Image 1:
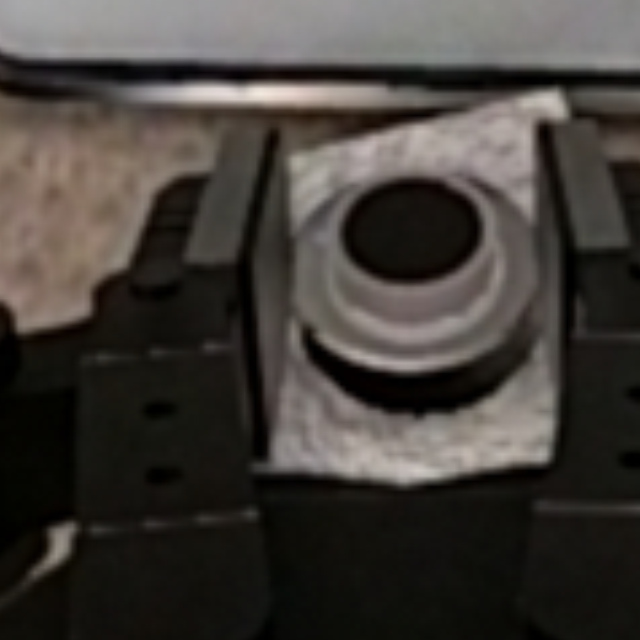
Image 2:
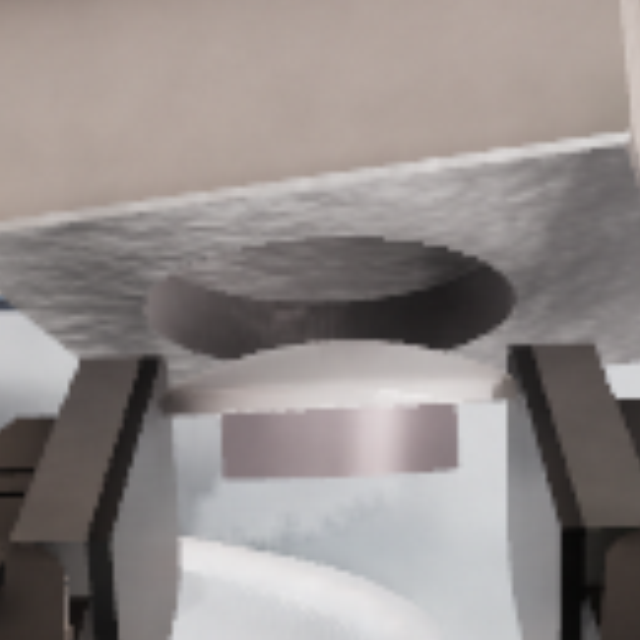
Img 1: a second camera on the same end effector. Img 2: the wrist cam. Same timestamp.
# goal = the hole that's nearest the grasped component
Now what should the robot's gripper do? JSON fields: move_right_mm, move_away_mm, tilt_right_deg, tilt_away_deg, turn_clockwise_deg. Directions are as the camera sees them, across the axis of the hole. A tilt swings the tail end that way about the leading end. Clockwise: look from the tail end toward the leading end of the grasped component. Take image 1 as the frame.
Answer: {"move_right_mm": 0.4, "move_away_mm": 0.6, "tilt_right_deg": 0, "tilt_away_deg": -17, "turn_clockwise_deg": 0}
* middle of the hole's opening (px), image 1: (420, 295)
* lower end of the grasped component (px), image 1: (416, 290)
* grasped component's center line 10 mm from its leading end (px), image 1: (411, 233)
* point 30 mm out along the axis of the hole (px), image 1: (410, 182)
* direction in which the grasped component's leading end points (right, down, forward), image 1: [0.02, 0.69, 0.72]
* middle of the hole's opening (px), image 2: (330, 309)
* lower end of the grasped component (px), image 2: (335, 341)
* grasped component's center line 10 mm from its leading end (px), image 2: (340, 464)
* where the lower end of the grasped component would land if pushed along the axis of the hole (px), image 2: (334, 306)
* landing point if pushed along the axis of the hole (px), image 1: (417, 300)
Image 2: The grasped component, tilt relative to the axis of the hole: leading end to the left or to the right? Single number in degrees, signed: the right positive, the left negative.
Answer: -1
